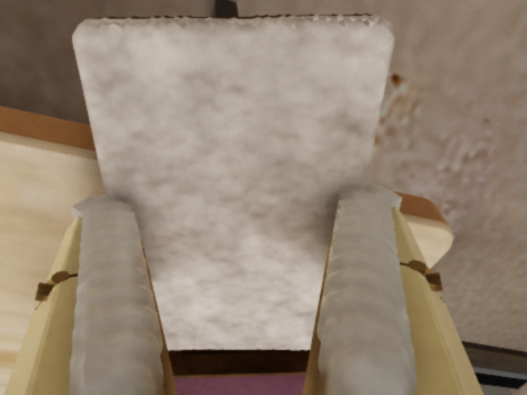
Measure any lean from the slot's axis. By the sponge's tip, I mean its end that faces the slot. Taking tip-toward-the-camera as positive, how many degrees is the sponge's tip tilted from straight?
12 degrees
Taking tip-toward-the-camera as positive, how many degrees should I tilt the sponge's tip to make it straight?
-12 degrees
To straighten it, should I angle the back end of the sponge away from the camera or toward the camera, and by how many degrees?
Toward the camera, 12 degrees
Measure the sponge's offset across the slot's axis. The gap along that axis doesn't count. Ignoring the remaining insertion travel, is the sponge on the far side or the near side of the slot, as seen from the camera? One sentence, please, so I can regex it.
It is on the far side.
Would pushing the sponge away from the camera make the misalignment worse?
Yes
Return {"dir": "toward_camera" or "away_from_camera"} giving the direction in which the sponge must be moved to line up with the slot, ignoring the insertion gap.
{"dir": "toward_camera"}
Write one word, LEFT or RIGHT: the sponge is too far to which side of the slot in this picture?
RIGHT
